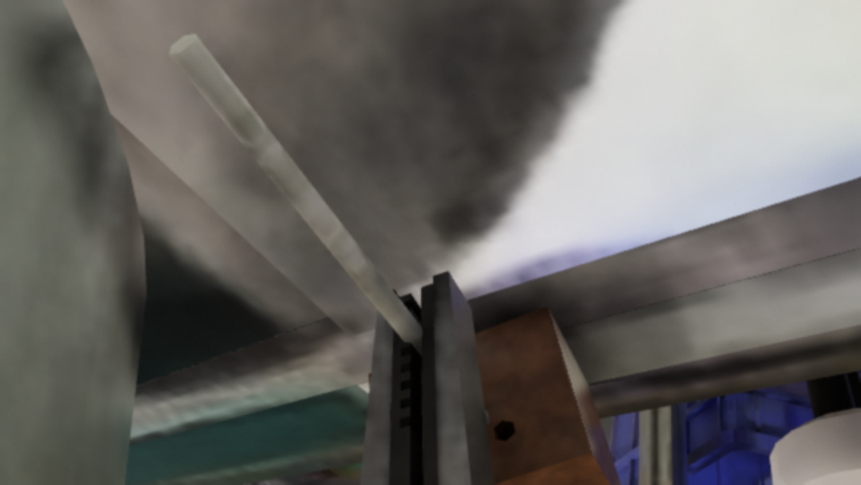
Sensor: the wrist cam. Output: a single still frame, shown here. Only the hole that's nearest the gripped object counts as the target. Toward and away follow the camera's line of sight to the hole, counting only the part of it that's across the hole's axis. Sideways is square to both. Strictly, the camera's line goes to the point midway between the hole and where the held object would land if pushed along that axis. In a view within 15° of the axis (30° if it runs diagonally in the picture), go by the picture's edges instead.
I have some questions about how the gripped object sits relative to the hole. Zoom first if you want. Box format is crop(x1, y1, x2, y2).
crop(400, 345, 540, 485)
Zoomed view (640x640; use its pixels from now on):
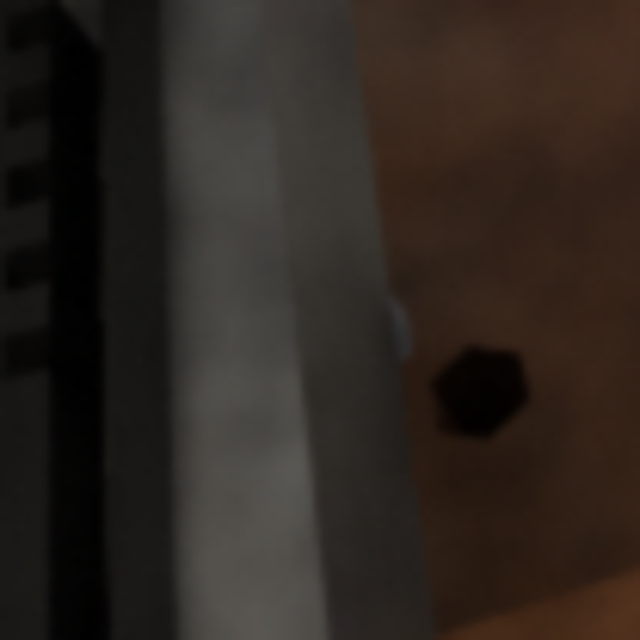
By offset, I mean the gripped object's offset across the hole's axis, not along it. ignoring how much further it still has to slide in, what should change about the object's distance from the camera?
make it closer
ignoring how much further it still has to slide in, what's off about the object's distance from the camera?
it's too far
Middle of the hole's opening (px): (478, 392)
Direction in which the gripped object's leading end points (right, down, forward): [0.41, 0.62, 0.67]
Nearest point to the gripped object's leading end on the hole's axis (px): (476, 389)
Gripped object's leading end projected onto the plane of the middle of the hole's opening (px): (376, 348)
